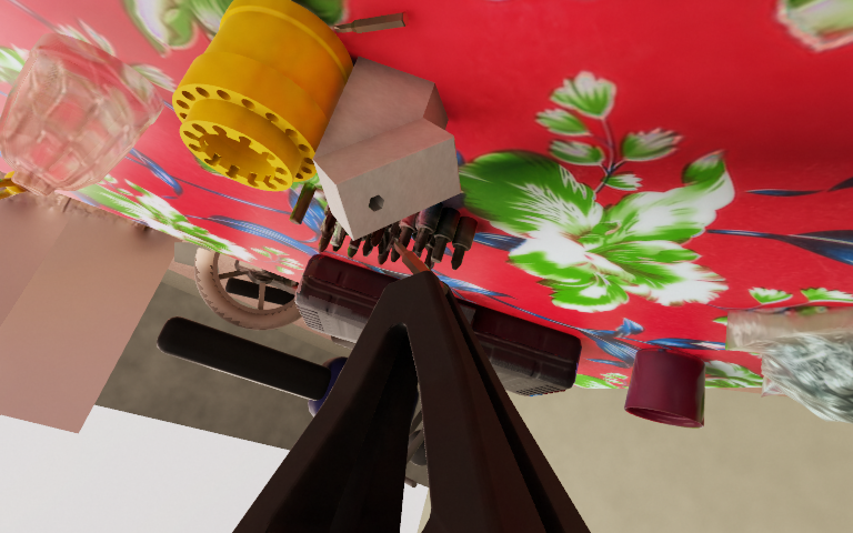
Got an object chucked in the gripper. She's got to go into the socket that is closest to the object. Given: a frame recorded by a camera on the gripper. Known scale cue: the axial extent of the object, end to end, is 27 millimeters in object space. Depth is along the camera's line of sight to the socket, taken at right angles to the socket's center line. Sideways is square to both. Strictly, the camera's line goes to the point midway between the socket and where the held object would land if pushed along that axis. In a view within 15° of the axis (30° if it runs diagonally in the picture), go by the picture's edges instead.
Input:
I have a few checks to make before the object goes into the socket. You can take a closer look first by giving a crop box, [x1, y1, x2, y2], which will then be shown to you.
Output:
[320, 180, 450, 310]
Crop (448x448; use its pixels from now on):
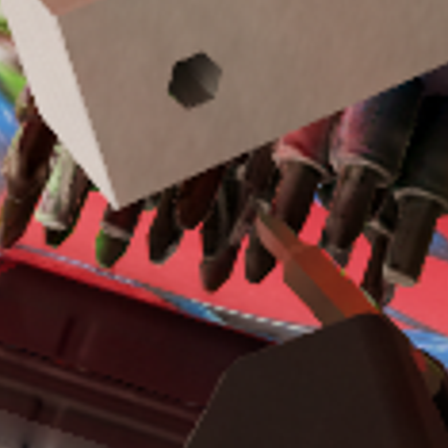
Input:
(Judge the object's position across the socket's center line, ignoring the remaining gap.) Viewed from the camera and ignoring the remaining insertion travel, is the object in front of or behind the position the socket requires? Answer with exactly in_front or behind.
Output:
behind
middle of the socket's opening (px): (194, 81)
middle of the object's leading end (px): (259, 216)
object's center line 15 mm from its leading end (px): (342, 306)
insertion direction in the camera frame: [-0.48, -0.51, 0.72]
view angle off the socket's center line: 34 deg
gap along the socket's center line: 19 mm
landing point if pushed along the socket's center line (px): (172, 121)
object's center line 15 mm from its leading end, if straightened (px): (342, 307)
